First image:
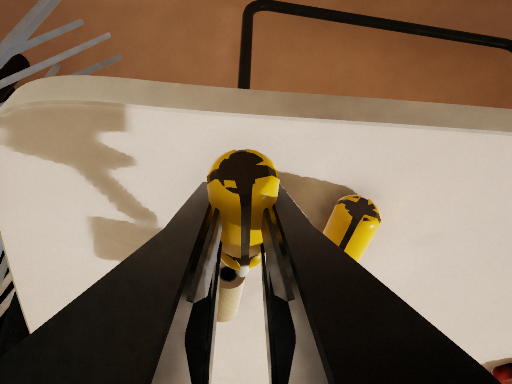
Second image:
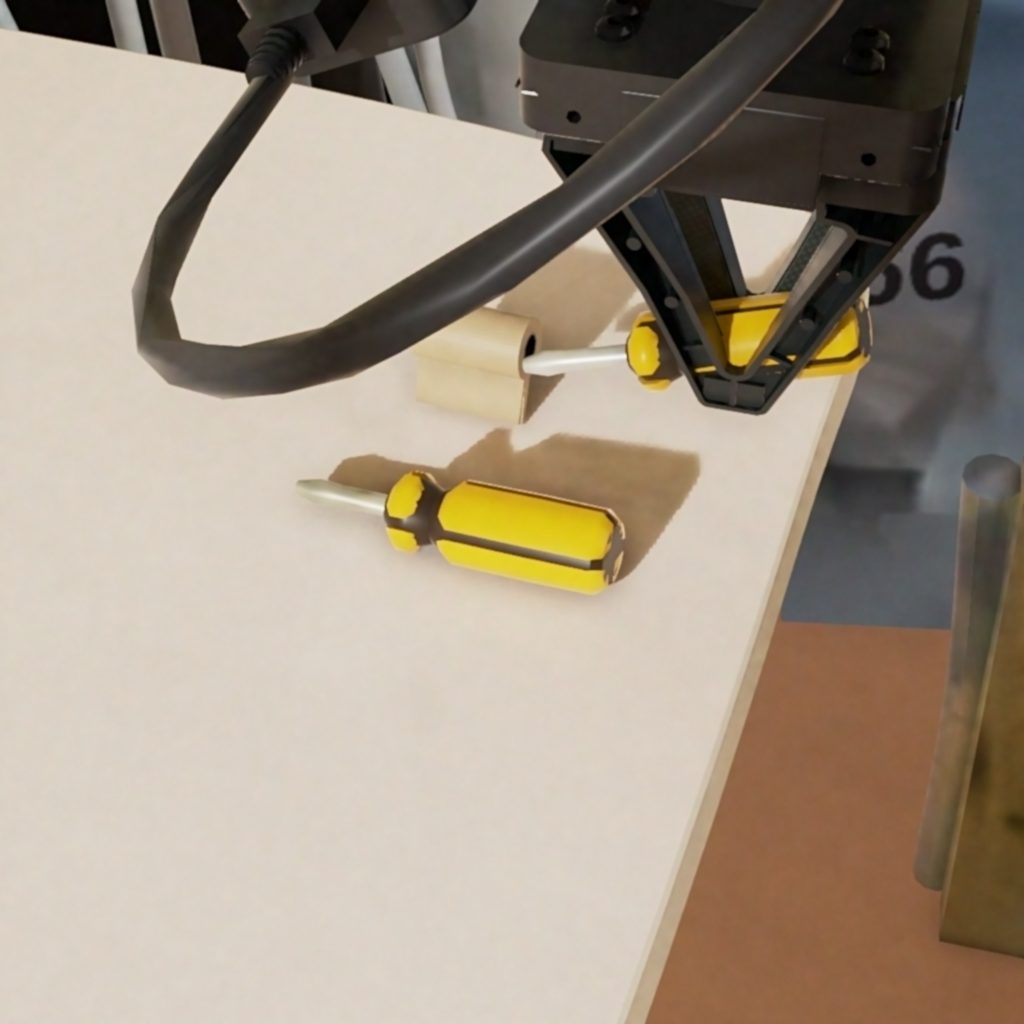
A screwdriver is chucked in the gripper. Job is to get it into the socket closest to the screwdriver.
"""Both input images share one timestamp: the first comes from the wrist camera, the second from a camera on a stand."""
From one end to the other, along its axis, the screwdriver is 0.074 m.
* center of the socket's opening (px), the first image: (227, 273)
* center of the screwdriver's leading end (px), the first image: (242, 273)
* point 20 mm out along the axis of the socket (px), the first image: (233, 241)
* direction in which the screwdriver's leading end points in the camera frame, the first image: [-0.03, 0.50, 0.87]
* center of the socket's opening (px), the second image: (530, 349)
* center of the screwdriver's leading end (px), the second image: (525, 365)
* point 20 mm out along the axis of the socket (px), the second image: (616, 367)
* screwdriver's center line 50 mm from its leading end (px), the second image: (748, 339)
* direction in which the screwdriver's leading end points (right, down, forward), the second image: [-0.90, 0.07, 0.43]
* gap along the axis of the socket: 1.2 mm
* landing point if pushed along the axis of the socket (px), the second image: (520, 364)
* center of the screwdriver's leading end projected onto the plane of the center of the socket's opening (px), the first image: (241, 275)
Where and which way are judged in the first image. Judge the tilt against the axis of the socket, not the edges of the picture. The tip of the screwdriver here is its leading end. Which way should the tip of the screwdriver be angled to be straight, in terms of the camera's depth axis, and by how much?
Toward the camera, 18°
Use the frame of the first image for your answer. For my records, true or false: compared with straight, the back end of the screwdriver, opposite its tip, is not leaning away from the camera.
True
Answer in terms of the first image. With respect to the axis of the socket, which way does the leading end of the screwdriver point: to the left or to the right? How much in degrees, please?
right, 4°
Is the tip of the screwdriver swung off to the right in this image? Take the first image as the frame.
Yes.
